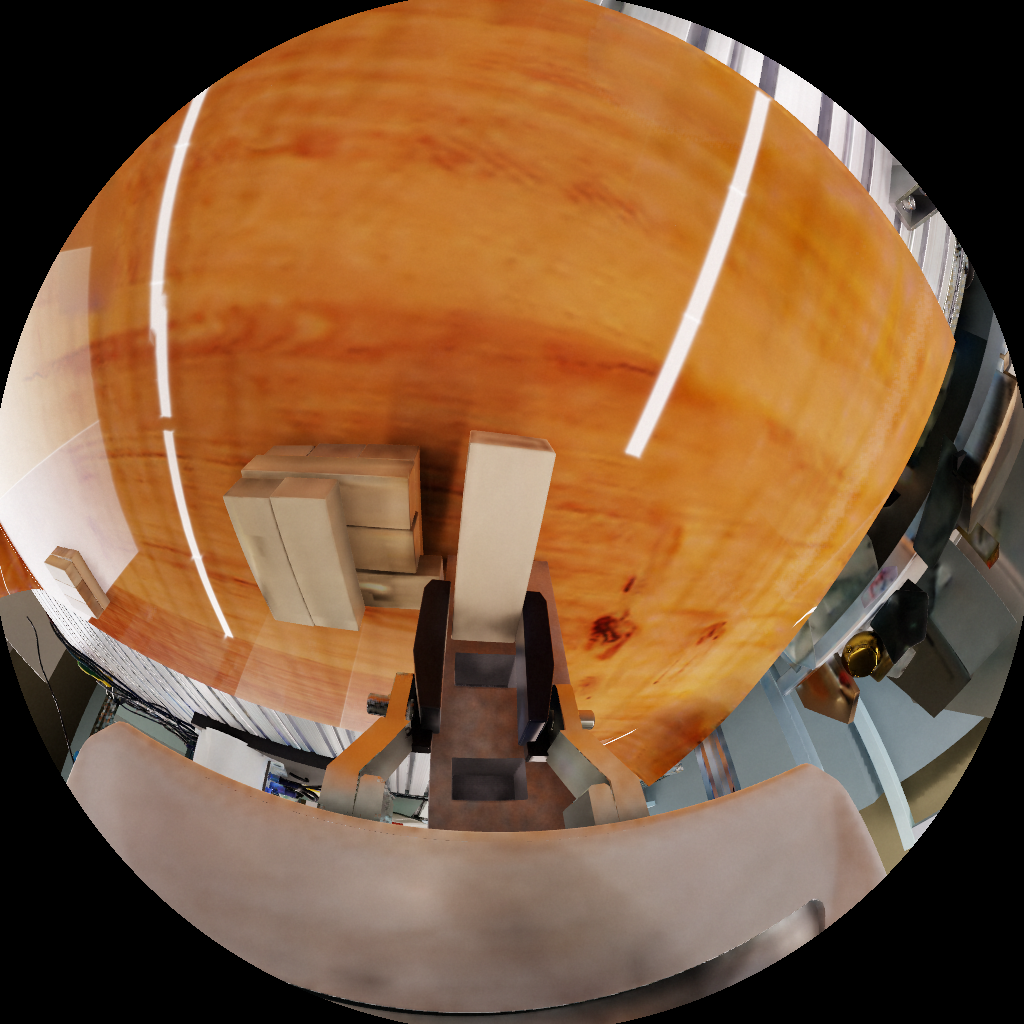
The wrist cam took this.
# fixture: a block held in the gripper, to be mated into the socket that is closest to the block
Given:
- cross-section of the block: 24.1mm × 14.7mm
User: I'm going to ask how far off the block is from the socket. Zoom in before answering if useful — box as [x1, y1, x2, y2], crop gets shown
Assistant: [340, 360, 730, 750]
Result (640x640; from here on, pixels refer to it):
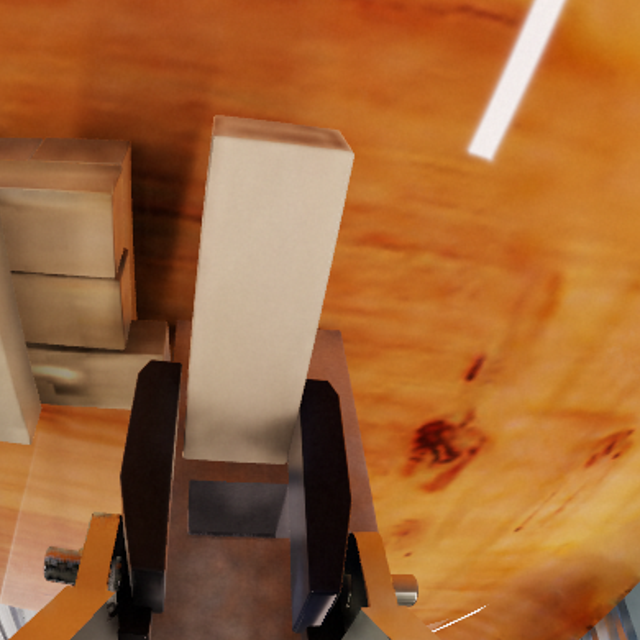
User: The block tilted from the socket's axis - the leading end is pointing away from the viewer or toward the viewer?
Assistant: Toward
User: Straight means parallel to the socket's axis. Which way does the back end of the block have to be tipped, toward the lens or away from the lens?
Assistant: Toward the lens
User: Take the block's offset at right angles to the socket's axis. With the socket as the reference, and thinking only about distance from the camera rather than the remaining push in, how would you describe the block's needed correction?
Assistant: Closer to the camera
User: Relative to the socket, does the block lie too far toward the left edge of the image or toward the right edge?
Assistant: It lies too far toward the left edge.
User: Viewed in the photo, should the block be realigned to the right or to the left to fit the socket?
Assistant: Right
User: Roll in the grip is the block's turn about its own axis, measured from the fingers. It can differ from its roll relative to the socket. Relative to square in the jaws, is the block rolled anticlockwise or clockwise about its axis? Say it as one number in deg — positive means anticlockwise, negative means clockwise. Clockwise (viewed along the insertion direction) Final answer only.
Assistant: 1
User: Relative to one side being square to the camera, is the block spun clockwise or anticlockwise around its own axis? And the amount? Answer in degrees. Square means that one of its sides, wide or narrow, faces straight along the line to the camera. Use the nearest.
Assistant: Anticlockwise, 7°
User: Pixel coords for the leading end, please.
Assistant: x=234, y=440
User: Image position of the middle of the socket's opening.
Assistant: x=240, y=508
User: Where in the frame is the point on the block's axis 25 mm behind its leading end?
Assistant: x=246, y=359
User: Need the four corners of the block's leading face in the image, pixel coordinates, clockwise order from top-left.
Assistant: x=184, y=416, x=281, y=422, x=286, y=465, x=182, y=459
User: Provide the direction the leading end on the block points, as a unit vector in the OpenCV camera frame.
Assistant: [-0.15, 0.88, 0.44]
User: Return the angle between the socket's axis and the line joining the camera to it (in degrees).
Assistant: 30°
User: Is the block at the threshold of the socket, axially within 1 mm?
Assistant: No
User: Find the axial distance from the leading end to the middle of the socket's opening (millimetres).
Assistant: 14 mm
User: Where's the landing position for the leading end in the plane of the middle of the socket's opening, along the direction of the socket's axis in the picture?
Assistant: x=230, y=471
